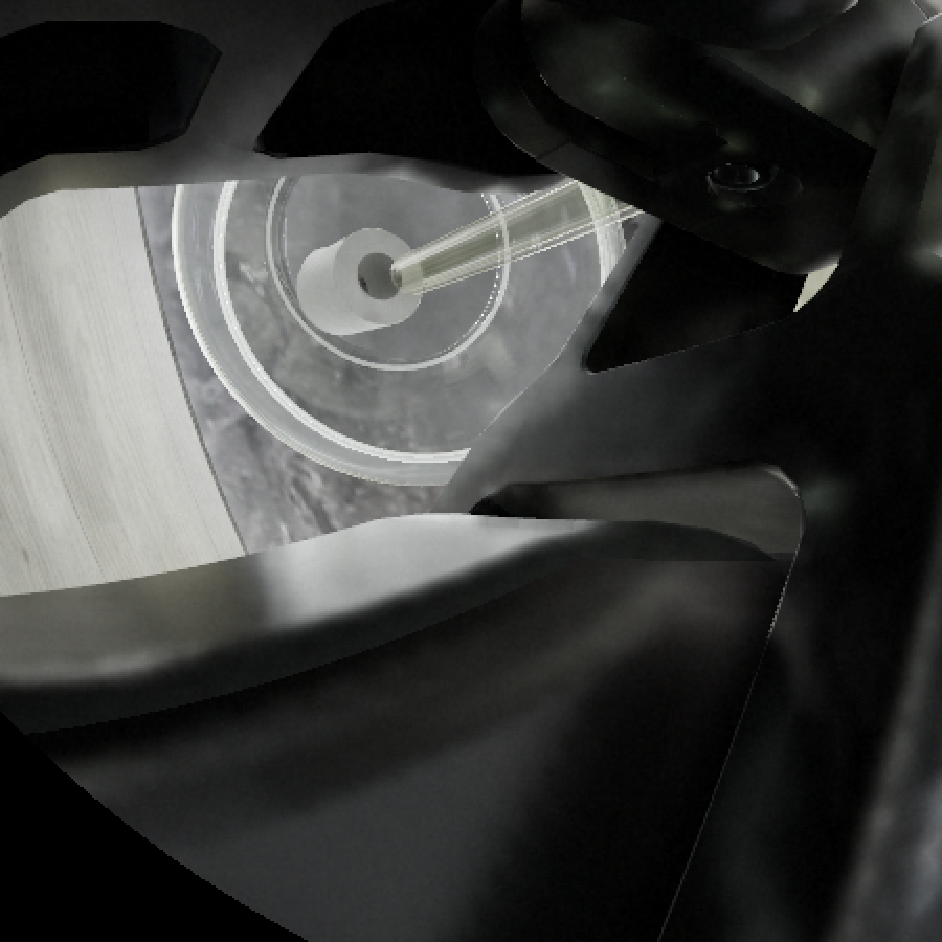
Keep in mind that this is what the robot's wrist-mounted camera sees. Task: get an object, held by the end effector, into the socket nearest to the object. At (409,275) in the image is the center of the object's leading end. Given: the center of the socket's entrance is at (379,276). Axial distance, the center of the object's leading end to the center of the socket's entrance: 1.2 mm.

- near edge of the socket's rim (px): (359,283)
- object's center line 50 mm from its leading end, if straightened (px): (495,242)
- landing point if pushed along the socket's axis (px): (407,276)
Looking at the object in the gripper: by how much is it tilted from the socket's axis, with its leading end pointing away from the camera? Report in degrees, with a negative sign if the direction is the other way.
+2
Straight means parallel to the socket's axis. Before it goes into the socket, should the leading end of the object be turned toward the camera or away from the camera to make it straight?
toward
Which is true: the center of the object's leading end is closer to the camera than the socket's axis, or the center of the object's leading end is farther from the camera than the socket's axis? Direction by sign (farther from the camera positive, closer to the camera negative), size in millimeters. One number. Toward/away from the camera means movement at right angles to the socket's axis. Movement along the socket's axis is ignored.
+7.4
